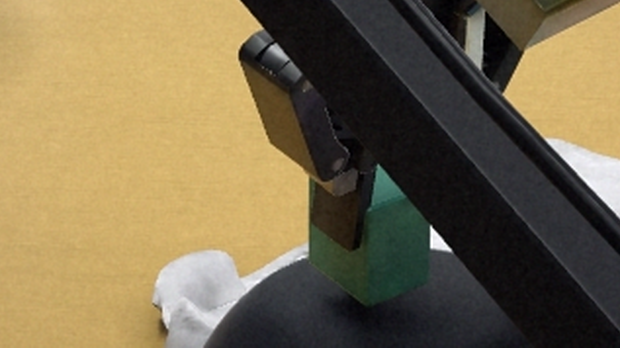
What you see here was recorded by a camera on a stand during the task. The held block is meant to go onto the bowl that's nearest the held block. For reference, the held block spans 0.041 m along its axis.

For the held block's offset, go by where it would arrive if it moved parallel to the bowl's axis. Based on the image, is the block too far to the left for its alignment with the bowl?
Yes

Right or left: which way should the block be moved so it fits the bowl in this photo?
right

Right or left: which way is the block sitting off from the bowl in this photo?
left

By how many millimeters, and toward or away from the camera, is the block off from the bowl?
14.3 mm toward the camera.

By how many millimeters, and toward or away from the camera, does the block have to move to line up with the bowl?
14.3 mm away from the camera.

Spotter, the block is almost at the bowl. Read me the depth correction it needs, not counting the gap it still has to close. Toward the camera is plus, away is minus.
-14.3 mm

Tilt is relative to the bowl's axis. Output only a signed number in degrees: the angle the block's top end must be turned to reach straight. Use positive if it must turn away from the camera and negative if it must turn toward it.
10

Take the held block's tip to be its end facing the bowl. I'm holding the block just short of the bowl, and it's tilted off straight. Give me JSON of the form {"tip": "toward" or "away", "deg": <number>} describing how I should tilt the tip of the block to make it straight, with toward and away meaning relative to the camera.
{"tip": "toward", "deg": 10}

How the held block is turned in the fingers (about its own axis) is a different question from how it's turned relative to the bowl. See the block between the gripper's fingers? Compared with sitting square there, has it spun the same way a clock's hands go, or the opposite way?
It has spun the same way as a clock's hands, by 8°.

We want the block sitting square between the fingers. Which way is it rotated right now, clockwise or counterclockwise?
Right now it's rotated clockwise, by 8°.
